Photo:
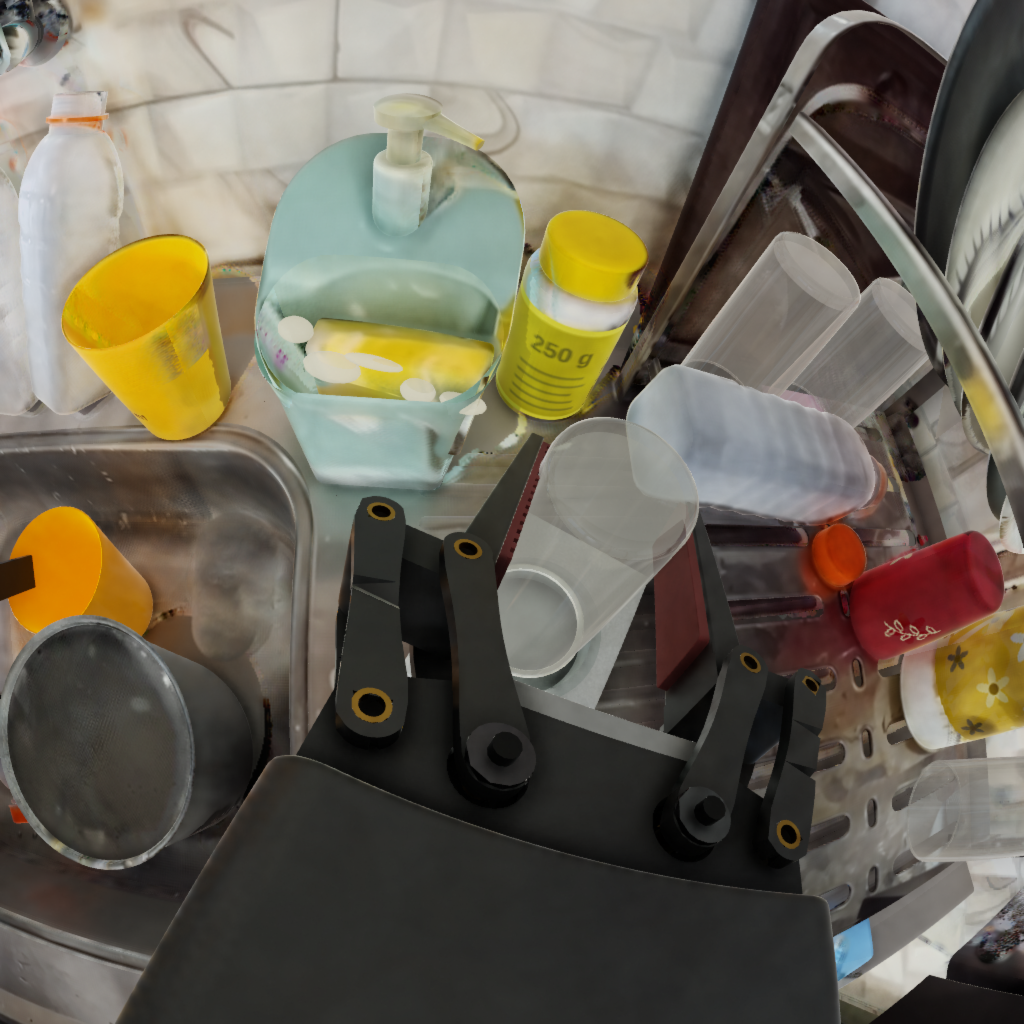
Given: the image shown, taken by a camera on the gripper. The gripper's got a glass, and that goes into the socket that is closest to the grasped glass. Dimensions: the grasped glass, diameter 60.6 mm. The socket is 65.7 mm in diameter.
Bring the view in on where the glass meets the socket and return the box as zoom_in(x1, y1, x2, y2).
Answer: zoom_in(370, 430, 710, 770)
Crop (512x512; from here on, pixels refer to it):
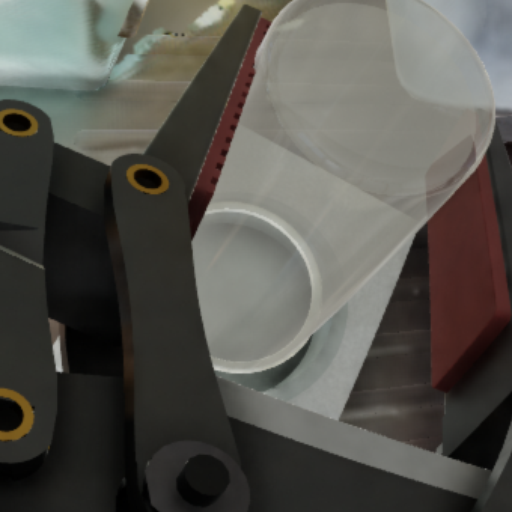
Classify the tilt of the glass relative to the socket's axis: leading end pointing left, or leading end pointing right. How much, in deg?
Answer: left, 1°
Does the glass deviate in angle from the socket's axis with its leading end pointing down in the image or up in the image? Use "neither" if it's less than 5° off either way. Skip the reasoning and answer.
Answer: down
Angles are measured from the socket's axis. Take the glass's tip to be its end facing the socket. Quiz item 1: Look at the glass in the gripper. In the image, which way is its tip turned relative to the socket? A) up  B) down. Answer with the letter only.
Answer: B
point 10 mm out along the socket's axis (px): (248, 292)
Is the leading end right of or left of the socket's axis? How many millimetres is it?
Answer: left, 3.5 mm
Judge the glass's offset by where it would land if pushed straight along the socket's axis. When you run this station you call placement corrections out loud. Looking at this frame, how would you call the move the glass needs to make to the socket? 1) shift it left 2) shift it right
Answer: 2
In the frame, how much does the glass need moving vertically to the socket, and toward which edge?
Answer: 3.0 mm, toward the bottom edge
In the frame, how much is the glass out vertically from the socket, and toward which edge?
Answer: 3.0 mm, toward the top edge
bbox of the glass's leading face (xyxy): [144, 204, 319, 374]
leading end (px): (234, 286)
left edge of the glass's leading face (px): (144, 281)
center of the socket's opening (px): (241, 298)
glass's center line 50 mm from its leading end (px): (277, 229)
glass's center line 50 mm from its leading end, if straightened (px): (273, 247)
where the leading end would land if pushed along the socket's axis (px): (231, 289)
